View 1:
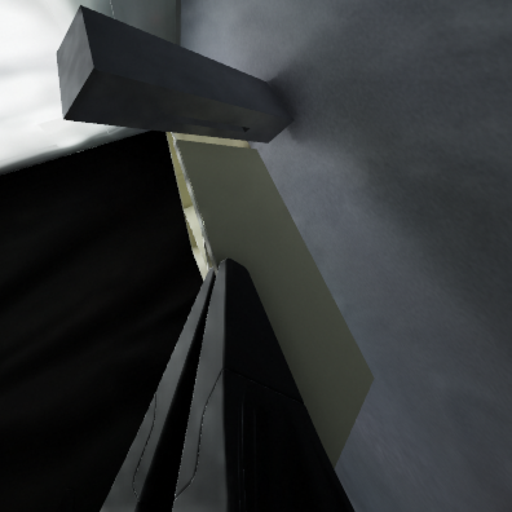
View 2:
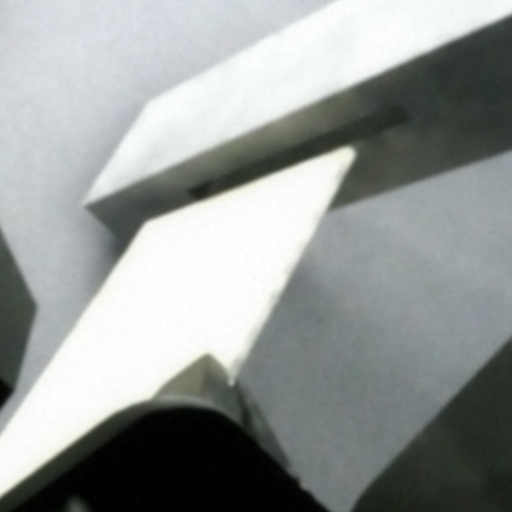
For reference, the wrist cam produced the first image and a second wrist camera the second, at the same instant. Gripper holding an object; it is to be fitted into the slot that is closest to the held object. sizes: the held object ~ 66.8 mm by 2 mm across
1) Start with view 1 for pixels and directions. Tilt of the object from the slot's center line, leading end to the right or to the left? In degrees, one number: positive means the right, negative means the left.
3
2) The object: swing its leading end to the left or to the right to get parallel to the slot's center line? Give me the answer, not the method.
Left
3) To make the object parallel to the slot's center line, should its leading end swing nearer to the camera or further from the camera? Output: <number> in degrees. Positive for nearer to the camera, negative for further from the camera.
-1
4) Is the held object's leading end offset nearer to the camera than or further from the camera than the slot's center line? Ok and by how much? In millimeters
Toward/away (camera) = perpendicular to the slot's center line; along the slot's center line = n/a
Further, 6.4 mm
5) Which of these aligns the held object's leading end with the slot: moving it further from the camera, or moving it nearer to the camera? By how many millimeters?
Nearer, 6.4 mm
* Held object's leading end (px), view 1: [221, 145]
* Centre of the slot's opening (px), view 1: [210, 124]
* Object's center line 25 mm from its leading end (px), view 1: [239, 187]
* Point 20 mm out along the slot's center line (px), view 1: [225, 154]
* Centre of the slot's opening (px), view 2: [287, 158]
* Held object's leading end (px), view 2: [241, 191]
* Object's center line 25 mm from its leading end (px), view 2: [188, 276]
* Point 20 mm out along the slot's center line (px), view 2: [252, 226]
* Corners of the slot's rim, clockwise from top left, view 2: [186, 190], [397, 102], [413, 119], [199, 203]
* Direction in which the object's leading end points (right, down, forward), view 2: [0.42, -0.66, 0.62]
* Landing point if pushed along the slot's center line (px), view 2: [261, 154]
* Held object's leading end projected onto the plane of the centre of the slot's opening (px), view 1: [213, 129]
